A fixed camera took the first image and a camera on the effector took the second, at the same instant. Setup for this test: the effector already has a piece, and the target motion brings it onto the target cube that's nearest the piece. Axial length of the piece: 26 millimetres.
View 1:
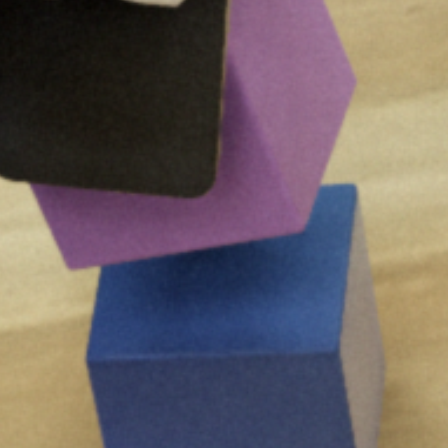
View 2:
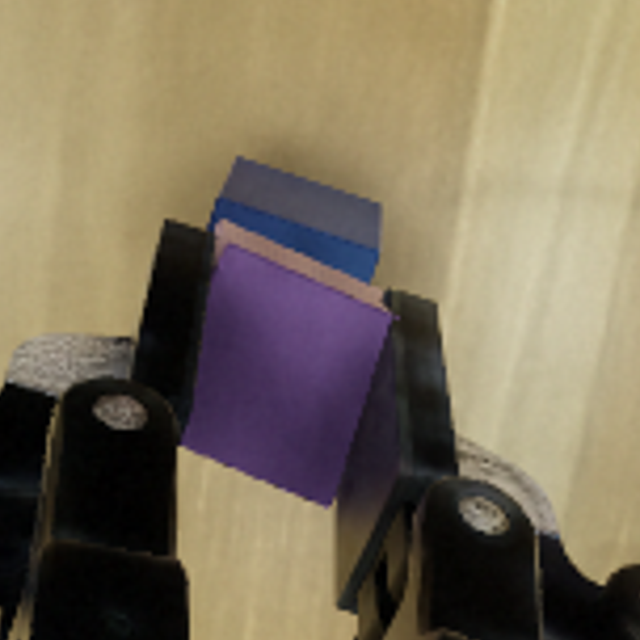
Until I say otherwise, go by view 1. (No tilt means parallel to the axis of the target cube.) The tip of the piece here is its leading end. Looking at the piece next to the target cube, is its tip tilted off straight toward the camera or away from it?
Its tip is tilted off toward the camera.

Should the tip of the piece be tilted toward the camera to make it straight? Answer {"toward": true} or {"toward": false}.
{"toward": false}

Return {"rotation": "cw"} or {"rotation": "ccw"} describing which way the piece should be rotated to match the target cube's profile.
{"rotation": "ccw"}

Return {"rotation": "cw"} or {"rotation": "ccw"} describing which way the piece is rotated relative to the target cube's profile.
{"rotation": "cw"}

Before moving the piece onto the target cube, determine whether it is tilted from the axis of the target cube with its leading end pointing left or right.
Right

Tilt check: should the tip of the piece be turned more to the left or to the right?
left

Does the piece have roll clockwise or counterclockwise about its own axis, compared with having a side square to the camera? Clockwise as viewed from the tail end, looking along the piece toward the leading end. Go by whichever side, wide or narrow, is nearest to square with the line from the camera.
Clockwise
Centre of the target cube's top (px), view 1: (222, 268)
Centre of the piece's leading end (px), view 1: (215, 177)
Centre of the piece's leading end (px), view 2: (265, 336)
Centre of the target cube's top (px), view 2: (272, 301)
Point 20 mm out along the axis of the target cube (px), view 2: (259, 353)
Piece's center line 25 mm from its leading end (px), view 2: (279, 377)
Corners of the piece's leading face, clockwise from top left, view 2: (219, 217), (384, 291), (308, 451), (145, 382)
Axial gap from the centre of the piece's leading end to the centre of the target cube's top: 12 mm
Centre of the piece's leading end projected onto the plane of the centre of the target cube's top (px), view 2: (272, 307)
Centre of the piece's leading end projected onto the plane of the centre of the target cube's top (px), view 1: (231, 266)
